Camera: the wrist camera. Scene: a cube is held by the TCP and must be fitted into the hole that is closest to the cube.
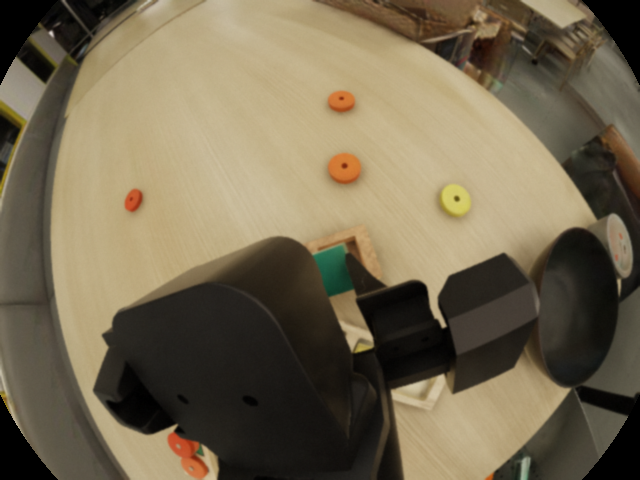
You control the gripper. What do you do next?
Tilt the cube's rear end 4° right and 19° up in the image, pivoting on its lower end. Move the cube 7.5 mm right and 9.6 mm up in the image. Then push it straight in.
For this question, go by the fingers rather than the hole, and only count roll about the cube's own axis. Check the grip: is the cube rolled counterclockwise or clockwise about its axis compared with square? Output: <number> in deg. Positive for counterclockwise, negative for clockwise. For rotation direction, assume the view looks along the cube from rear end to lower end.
0
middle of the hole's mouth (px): [341, 259]
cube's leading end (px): [331, 267]
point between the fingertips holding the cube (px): [324, 267]
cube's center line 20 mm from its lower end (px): [327, 273]
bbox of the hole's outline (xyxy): [316, 235, 367, 284]
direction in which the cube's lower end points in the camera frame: [0.18, -0.08, 0.98]
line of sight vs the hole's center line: 10°
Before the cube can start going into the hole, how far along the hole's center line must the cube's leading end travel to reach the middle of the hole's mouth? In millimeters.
Unclear from nearly end-on: about 0 to 22 mm. A look from the side would settle it.
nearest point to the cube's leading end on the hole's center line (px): [341, 255]
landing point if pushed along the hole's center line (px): [333, 271]
